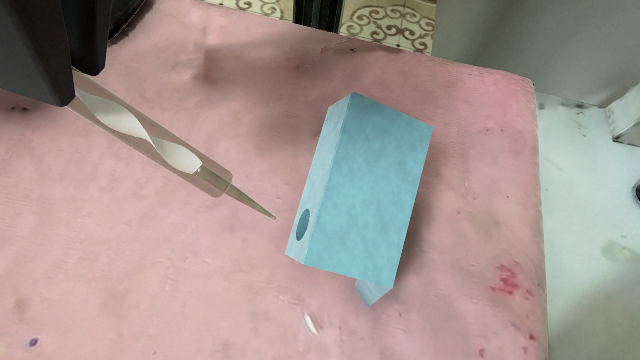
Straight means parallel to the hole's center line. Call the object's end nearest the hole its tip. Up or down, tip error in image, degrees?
Down 15°
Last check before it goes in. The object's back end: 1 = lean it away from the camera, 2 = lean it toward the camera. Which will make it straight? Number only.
1
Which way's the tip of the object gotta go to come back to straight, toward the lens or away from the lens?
Toward
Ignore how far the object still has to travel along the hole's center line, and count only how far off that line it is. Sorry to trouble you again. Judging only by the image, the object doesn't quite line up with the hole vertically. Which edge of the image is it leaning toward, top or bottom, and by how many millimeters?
Bottom, 0.7 mm
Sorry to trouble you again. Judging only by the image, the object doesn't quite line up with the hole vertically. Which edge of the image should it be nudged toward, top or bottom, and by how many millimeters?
Top, 0.7 mm
